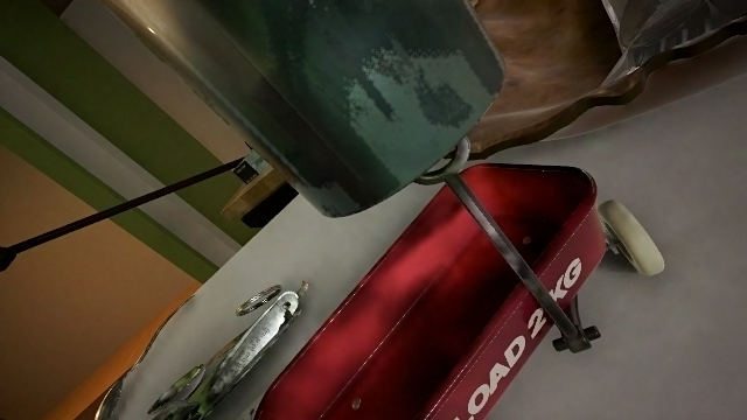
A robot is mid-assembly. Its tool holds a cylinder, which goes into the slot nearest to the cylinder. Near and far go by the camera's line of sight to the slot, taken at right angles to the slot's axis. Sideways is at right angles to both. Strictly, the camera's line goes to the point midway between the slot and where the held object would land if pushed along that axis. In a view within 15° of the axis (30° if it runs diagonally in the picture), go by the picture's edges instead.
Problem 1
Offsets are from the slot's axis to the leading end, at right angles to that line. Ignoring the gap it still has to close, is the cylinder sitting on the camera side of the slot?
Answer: Yes

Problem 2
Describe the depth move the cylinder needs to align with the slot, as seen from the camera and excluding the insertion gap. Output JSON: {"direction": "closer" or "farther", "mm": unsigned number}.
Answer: {"direction": "farther", "mm": 20}

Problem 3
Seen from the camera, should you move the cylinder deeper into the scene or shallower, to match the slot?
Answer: Deeper

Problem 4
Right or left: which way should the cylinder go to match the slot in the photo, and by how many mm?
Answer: Left, 22 mm

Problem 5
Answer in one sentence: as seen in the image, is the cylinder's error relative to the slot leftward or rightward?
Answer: Its error is rightward.
